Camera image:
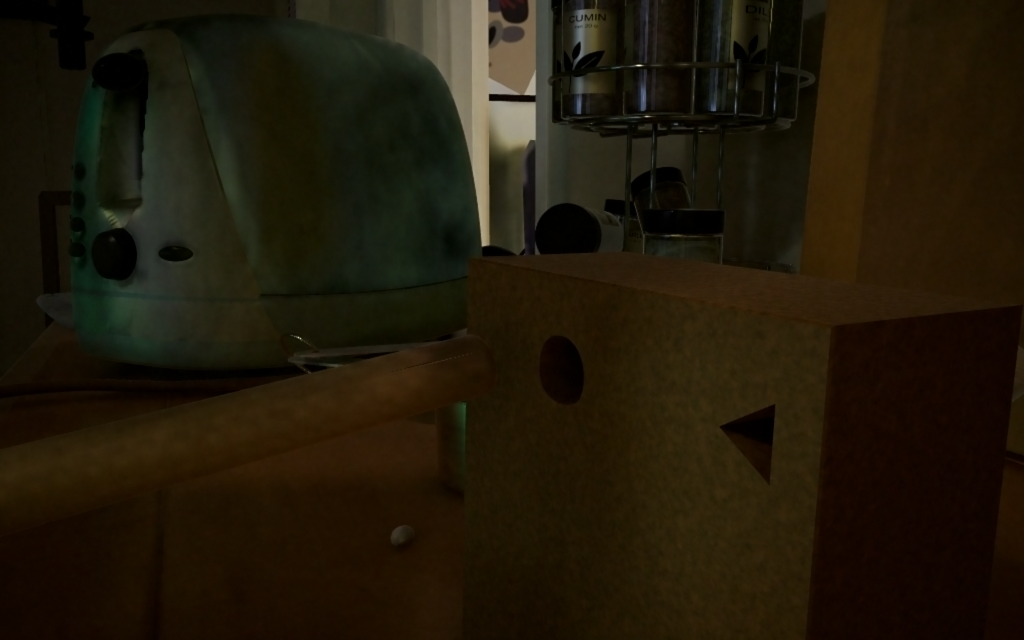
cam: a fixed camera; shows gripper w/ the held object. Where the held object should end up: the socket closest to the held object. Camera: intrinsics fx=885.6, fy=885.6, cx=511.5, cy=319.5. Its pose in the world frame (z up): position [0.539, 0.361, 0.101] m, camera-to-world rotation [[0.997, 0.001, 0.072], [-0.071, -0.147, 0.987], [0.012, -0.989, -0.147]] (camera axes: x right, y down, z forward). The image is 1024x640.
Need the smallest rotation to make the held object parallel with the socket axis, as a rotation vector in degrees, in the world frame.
[-4, 7, 0]

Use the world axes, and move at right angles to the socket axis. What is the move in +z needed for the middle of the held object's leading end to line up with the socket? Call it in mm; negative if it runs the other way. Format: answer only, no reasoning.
-3

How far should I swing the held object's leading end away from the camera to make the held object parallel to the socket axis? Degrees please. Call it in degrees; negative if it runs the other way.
2

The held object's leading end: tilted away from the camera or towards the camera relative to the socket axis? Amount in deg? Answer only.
towards, 2°

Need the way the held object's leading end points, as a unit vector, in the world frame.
[0.88, 0.46, 0.13]

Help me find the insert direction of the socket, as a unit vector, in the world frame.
[0.88, 0.47, 0.00]
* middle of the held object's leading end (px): (487, 363)
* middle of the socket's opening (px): (560, 371)
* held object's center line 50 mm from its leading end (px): (184, 442)
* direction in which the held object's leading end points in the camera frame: [0.84, -0.20, 0.50]
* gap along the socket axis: 15 mm
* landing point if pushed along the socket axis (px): (559, 355)
